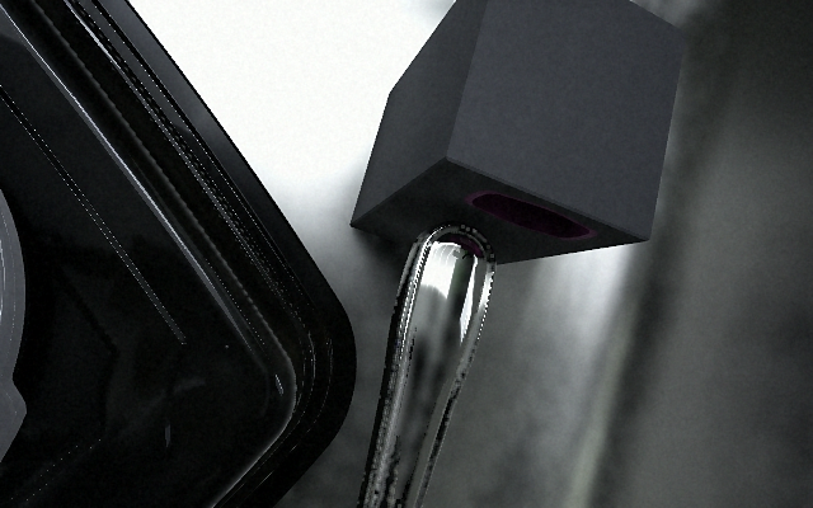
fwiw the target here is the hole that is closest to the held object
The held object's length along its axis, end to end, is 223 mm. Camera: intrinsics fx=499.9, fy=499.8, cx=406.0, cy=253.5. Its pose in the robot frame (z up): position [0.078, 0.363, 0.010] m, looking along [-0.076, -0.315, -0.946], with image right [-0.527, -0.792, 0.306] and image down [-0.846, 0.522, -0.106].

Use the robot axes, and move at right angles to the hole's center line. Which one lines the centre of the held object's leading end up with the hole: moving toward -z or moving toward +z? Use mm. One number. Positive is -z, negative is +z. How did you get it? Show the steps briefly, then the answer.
Move to the right ≈ 13.5 mm, along [-0.69, -0.59, 0.42]
Move further from the camera ≈ -9.7 mm, along [-0.32, -0.27, -0.91]
z: 13.5 × 0.42 + -9.7 × -0.91 = 14.5 mm
Answer: -14.5

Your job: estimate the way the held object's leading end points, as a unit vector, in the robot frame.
[0.63, -0.78, -0.06]

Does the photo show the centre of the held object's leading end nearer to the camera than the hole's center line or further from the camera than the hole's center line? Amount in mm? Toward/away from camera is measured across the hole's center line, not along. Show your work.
Leading end at [463, 225], hole at [530, 217]
Gap along the axis ≈ 2.1 mm
Pushed straight in, it lands at [465, 216]
Its miss has a component of 13.5 px further from the camera
Scale that way ≈ 1.4 px/mm
Offset = 13.5 / 1.4 = 9.6 mm
Answer: Further, 9.6 mm

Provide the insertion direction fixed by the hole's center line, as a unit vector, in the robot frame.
[0.65, -0.76, 0.00]

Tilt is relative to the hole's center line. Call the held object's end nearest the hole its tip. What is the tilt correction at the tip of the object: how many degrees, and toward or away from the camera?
4° toward the camera

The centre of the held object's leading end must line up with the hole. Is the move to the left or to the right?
Right

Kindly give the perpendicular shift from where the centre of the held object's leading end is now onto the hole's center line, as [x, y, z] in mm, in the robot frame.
[-6.3, -5.4, 14.4]
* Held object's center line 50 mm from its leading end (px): [404, 451]
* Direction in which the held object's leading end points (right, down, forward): [0.27, -0.93, 0.25]
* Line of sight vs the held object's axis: 71 deg
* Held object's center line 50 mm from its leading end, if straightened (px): [406, 449]
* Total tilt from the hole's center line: 4 deg
